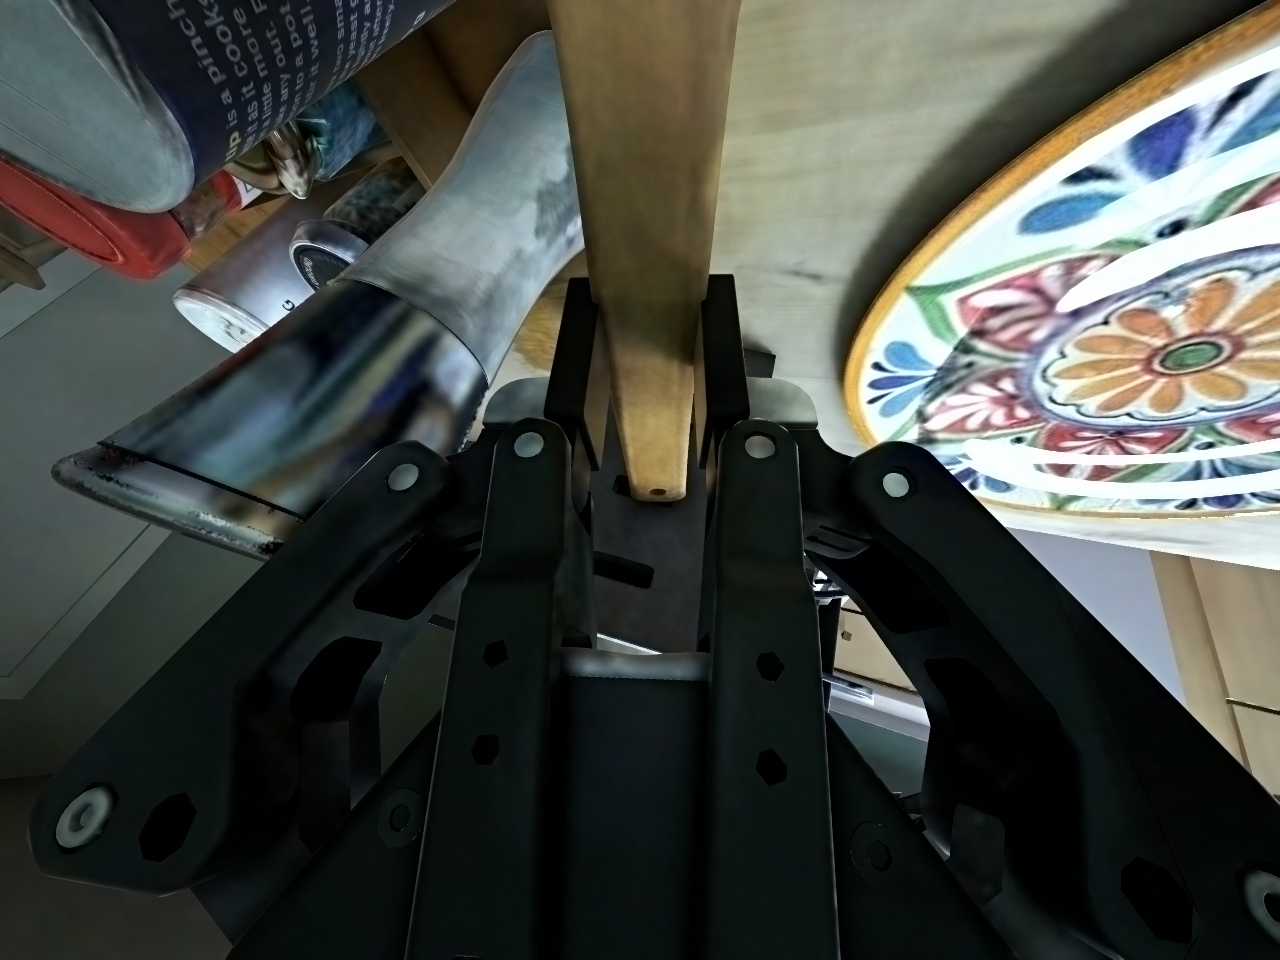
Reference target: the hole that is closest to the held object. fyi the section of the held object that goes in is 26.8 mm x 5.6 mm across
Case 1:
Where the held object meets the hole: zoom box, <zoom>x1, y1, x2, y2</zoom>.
<zoom>570, 370, 740, 540</zoom>
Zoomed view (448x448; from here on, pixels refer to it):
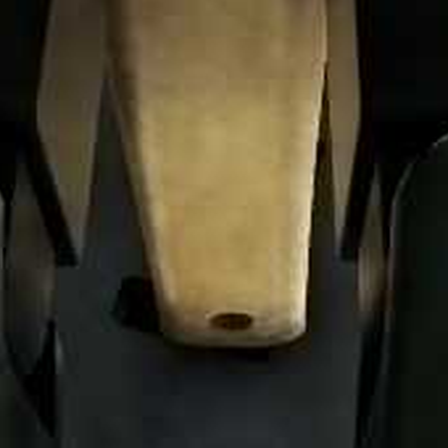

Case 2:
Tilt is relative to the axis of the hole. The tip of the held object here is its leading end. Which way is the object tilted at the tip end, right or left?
Right

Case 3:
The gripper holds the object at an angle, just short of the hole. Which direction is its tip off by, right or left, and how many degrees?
Right, 4 degrees

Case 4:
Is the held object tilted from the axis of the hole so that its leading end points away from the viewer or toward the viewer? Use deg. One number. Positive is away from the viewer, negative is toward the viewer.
4

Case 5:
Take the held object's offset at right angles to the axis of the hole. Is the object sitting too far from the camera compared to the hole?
No

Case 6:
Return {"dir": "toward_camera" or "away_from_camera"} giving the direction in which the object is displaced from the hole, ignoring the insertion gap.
{"dir": "toward_camera"}
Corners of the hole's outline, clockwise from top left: [124, 272], [280, 313], [266, 364], [107, 321]
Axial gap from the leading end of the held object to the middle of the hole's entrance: 2.2 mm

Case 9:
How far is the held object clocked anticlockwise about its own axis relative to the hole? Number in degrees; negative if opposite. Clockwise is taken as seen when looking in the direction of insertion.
15

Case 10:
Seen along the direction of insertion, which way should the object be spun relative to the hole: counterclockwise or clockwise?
It should be spun clockwise.

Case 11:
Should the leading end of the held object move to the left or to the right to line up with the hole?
Left

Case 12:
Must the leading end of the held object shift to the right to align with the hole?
No
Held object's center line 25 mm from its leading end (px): [231, 286]
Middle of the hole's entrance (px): [194, 317]
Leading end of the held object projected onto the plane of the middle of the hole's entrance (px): [232, 338]
